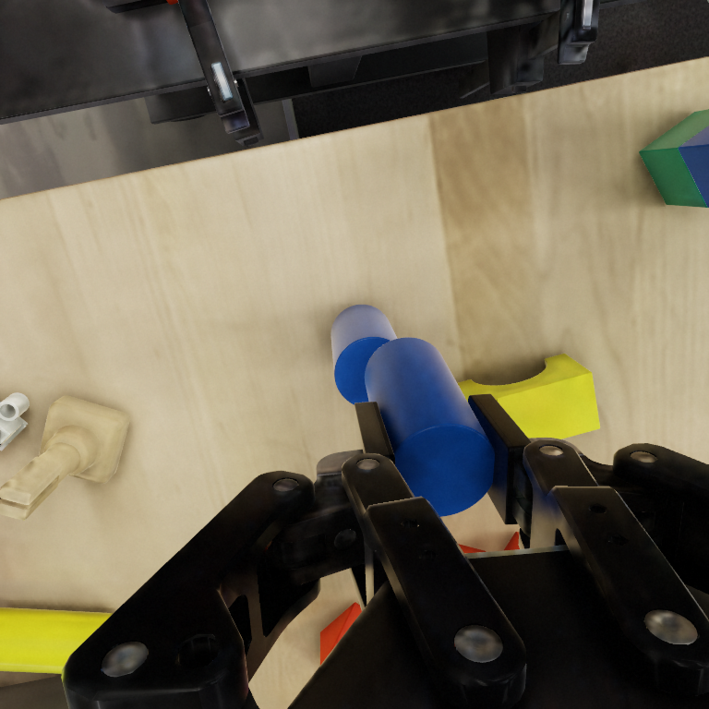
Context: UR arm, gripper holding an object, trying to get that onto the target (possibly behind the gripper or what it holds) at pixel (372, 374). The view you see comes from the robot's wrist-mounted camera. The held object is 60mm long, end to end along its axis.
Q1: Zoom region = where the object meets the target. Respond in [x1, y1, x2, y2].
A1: [250, 270, 530, 550]
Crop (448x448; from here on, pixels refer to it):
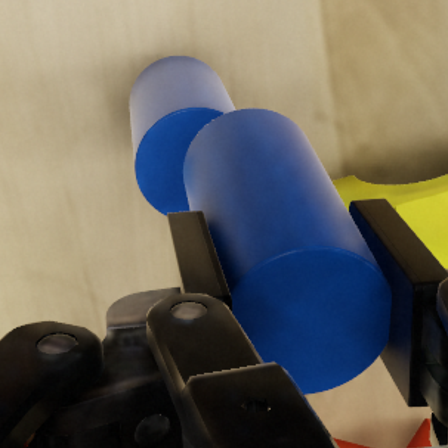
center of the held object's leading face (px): [248, 167]
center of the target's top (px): [196, 166]
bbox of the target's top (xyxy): [134, 108, 257, 223]
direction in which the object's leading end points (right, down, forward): [-0.08, -0.40, 0.91]
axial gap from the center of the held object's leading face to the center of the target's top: 15 mm
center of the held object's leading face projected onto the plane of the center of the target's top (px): [239, 147]

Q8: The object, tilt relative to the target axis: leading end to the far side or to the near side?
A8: near side

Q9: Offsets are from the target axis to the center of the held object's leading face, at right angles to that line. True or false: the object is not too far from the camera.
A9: True
